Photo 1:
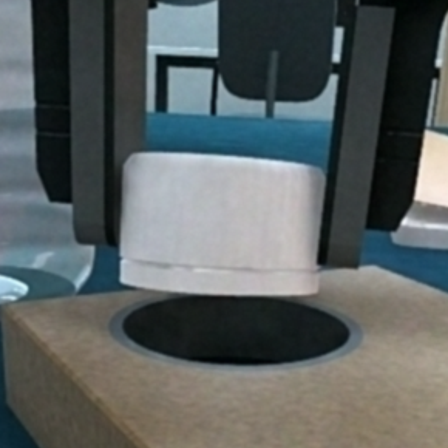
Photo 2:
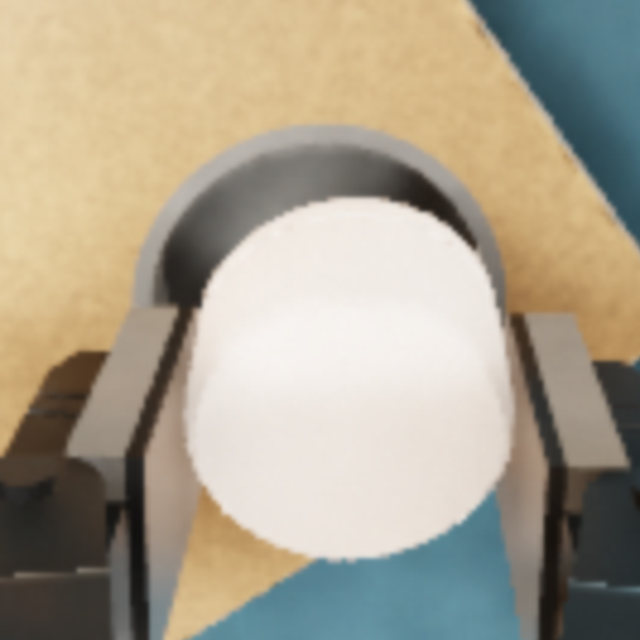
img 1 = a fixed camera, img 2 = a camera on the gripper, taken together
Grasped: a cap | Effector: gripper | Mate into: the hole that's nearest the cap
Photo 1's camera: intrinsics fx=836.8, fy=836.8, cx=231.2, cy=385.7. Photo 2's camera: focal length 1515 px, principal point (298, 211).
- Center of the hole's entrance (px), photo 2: (318, 303)
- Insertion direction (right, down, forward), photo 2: [0.02, -0.30, 0.95]
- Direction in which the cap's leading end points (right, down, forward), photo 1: [-0.08, 0.98, 0.21]
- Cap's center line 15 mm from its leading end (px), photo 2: (347, 407)
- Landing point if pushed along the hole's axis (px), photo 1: (217, 323)
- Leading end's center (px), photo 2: (348, 326)
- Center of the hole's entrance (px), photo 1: (236, 326)
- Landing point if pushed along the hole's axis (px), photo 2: (347, 306)
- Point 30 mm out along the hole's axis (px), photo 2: (315, 419)

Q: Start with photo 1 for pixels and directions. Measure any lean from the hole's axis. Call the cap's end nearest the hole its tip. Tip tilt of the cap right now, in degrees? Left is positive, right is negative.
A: +2°

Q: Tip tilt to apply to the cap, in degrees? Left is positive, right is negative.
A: -2°

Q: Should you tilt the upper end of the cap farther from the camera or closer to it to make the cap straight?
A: closer

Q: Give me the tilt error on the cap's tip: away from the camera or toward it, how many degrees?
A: Toward the camera, 10°
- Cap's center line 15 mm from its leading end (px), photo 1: (225, 195)
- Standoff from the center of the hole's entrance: 5.9 mm

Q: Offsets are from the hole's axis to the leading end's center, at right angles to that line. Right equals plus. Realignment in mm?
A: 3.2 mm
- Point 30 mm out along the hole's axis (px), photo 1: (245, 138)
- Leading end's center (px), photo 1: (218, 289)
